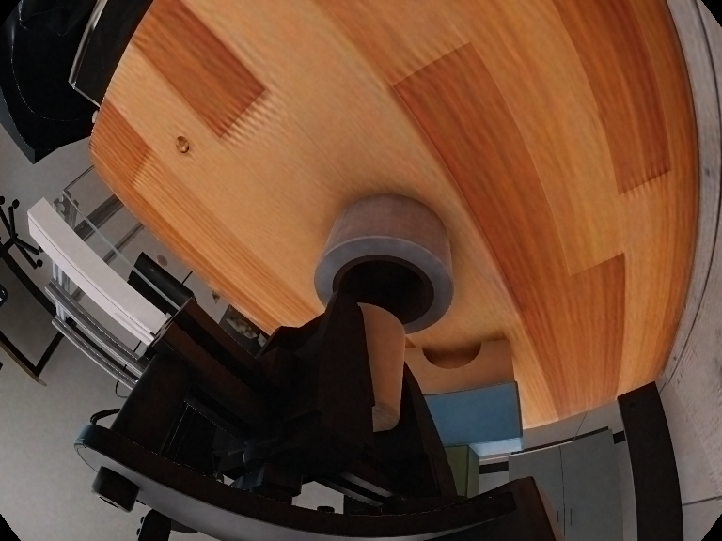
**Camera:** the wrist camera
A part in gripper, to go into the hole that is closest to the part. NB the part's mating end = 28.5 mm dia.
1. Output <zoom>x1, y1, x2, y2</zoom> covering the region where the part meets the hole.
<zoom>300, 190, 500, 390</zoom>
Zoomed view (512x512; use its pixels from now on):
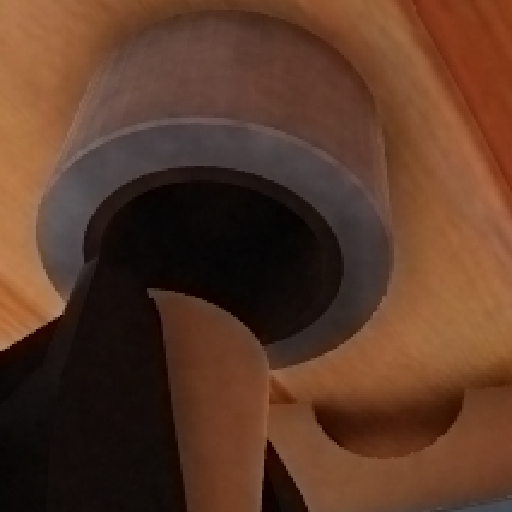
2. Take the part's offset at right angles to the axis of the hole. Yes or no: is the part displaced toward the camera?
No
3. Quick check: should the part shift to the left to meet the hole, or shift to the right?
It should shift to the right.
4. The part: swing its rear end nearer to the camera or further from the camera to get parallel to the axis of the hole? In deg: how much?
6° further
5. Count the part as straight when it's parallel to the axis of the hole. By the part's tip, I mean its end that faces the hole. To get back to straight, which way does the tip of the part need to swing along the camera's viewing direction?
Toward the camera
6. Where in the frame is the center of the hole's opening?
x=211, y=268
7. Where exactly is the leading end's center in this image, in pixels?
x=161, y=366
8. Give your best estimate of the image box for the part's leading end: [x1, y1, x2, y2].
[55, 286, 270, 432]
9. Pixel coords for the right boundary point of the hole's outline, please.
x=322, y=287
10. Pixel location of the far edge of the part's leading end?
x=151, y=430
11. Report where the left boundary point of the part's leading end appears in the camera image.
x=54, y=346
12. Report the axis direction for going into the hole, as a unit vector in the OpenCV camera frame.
[0.16, -0.67, 0.73]
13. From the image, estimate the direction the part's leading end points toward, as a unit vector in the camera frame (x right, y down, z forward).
[0.16, -0.59, 0.79]
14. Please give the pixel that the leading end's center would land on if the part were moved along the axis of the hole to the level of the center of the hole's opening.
x=174, y=299
